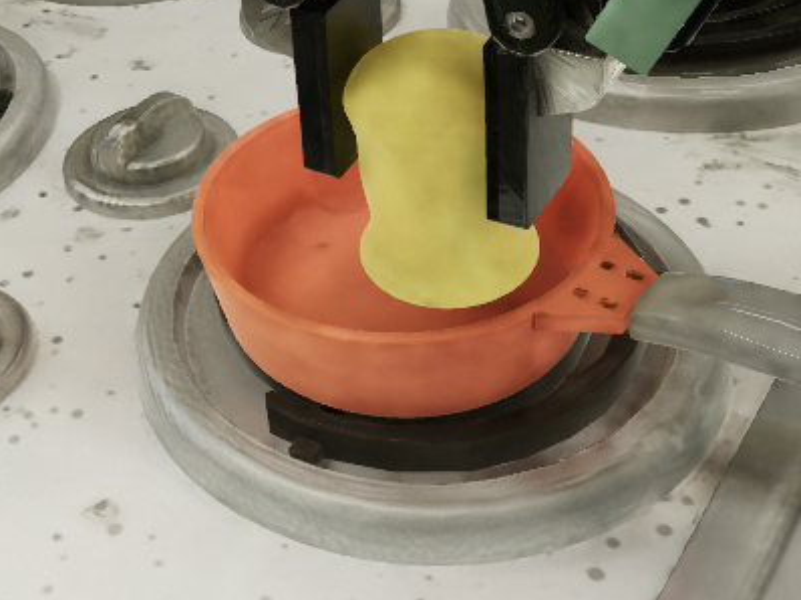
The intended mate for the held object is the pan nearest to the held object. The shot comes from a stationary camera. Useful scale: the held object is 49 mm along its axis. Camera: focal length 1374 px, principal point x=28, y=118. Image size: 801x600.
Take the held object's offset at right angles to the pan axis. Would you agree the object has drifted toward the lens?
Yes
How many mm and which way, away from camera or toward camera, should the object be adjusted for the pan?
24 mm away from the camera.
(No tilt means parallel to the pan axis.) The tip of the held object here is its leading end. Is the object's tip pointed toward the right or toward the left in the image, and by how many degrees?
Toward the right, 1.8°
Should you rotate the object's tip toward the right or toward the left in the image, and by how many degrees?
Toward the left, 1.8°
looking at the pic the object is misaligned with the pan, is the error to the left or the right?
to the right
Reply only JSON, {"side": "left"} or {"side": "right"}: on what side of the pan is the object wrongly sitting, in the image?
{"side": "right"}
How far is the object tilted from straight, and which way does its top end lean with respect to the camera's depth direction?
4.5 degrees, top end toward the camera
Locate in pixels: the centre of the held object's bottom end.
x=447, y=247
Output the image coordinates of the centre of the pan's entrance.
x=394, y=201
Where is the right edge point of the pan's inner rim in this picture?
x=599, y=193
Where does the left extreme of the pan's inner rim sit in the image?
x=203, y=209
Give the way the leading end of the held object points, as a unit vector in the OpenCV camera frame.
[0.24, 0.78, 0.58]
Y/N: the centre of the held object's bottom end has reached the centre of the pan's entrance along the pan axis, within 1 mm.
no
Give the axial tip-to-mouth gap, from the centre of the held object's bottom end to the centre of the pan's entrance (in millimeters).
6
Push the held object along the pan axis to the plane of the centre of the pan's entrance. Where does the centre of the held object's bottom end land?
x=449, y=272
